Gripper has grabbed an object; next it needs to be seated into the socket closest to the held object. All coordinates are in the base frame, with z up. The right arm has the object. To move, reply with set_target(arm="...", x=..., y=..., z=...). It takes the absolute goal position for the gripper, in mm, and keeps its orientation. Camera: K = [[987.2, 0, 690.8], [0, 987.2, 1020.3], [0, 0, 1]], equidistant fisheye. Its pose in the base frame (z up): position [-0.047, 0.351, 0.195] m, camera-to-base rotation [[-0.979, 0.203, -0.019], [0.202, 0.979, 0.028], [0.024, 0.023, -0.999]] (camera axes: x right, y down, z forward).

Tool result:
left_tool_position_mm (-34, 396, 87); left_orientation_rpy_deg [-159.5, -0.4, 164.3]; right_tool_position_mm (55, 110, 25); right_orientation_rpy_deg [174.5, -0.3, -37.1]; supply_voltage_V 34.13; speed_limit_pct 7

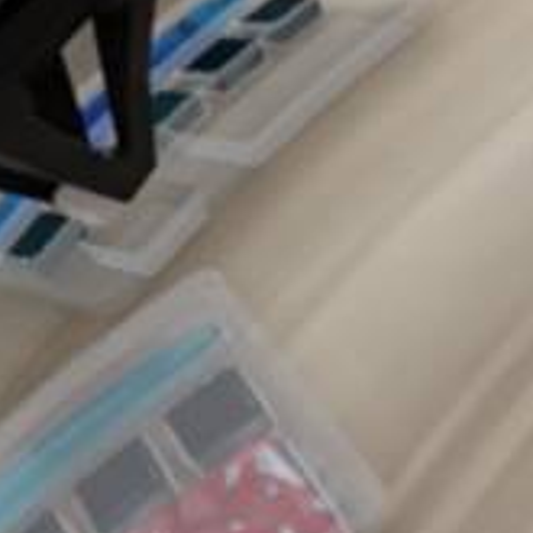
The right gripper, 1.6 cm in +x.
set_target(arm="right", x=71, y=110, z=25)
